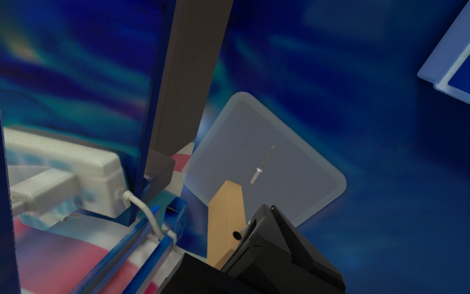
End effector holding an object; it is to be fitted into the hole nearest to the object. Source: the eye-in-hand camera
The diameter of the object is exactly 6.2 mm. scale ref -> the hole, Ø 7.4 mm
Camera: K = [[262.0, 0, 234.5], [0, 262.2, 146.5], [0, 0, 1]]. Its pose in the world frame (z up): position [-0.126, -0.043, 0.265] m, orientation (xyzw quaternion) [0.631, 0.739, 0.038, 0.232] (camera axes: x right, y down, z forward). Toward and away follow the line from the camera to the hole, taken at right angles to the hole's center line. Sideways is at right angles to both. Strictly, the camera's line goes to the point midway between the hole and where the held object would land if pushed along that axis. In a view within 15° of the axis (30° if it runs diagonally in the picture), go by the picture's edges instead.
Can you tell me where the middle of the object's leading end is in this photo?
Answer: (240, 232)

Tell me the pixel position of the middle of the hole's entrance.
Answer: (237, 235)

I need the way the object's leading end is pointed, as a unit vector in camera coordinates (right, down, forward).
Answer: [-0.49, 0.59, 0.65]

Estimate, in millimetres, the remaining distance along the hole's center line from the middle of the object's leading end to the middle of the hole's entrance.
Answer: 2 mm

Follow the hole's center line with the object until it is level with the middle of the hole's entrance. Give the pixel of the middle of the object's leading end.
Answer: (239, 234)

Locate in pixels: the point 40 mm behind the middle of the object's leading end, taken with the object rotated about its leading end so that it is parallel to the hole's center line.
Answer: (268, 202)

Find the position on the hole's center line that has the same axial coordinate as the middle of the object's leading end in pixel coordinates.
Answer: (238, 234)

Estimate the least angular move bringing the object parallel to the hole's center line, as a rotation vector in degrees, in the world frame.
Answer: [-6, -12, 3]

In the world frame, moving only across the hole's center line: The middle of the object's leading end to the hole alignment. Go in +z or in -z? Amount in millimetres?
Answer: +z, 3 mm

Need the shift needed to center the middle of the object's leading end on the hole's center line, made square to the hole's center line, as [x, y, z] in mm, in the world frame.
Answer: [-0.5, -0.9, 2.9]

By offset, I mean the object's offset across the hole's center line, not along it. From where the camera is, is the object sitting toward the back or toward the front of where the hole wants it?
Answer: back

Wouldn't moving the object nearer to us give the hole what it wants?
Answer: Yes

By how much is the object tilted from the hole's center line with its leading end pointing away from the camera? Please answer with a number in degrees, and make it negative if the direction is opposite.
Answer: 12

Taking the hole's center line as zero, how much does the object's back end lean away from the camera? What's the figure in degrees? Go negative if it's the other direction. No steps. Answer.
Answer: -12
